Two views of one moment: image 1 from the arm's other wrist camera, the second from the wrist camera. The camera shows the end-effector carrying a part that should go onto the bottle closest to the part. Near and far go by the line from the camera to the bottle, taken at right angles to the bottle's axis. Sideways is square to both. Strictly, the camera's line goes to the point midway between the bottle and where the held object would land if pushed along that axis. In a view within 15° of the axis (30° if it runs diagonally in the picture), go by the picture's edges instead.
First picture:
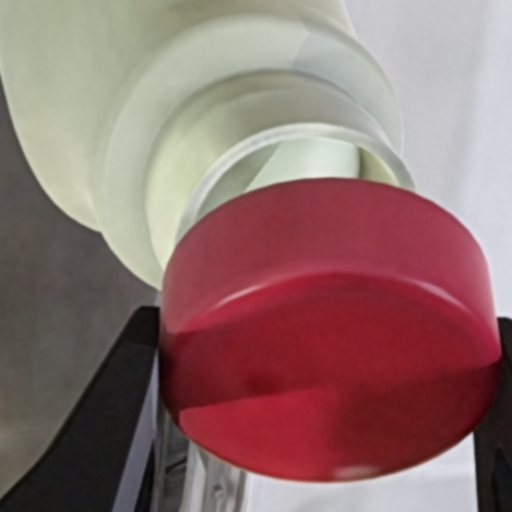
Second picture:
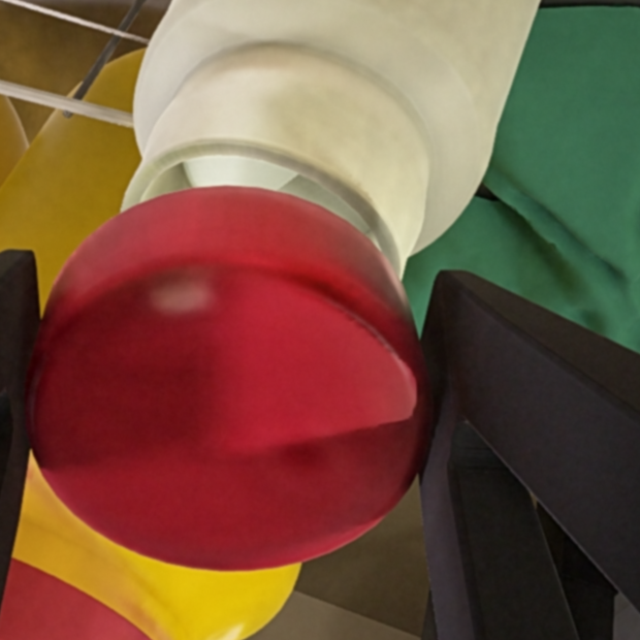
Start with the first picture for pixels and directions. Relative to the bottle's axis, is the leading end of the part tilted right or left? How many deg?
Right, 22 degrees
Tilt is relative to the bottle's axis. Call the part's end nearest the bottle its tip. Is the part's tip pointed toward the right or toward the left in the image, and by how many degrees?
Toward the right, 22°
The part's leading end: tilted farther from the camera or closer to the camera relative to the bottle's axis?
Closer
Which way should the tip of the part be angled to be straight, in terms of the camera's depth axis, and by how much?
Away from the camera, 7°
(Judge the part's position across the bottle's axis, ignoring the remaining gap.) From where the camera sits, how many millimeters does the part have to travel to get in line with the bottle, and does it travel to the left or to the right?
0.7 mm, to the right
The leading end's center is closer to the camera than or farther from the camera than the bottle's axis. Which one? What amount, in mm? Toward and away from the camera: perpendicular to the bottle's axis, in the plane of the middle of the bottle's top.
Closer, 0.6 mm
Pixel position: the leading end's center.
[326, 296]
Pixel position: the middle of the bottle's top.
[299, 241]
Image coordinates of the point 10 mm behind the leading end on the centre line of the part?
[328, 363]
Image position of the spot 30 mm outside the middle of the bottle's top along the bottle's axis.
[382, 376]
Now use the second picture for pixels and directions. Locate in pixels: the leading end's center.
[223, 352]
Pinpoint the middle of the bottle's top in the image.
[251, 260]
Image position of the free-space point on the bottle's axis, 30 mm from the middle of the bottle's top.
[163, 480]
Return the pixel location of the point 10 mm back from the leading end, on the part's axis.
[223, 413]
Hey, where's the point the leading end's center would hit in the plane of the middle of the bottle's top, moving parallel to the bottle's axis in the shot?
[258, 263]
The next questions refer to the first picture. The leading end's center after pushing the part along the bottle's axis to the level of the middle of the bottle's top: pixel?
[293, 241]
